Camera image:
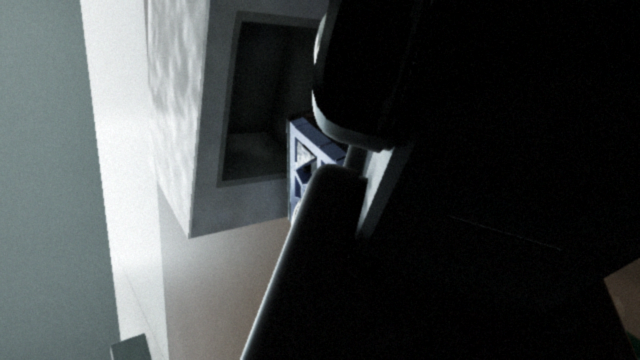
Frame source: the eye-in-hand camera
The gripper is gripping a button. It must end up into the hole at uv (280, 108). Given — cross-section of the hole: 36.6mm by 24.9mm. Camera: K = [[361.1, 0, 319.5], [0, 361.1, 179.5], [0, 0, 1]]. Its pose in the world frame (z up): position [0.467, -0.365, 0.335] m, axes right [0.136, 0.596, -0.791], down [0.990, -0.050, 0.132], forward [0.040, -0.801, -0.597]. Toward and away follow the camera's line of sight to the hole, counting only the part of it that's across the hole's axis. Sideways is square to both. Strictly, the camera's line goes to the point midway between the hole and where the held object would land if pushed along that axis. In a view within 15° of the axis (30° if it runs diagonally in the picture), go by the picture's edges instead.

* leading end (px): [321, 160]
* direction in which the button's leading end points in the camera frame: [-0.57, -0.53, 0.63]
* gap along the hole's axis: 1.0 mm
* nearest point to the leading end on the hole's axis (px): [283, 109]
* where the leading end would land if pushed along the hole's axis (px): [318, 158]
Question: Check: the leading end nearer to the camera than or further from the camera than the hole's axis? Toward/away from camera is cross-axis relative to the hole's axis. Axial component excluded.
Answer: further
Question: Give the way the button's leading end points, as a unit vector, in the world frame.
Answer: [-0.58, -0.81, 0.00]
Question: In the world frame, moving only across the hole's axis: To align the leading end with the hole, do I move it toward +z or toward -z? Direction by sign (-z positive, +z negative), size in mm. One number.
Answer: -15.4
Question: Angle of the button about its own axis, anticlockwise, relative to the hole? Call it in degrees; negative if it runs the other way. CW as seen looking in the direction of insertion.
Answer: 13.5
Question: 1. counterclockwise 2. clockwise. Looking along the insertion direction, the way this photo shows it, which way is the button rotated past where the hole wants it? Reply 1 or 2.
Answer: 1
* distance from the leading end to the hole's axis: 21.5 mm
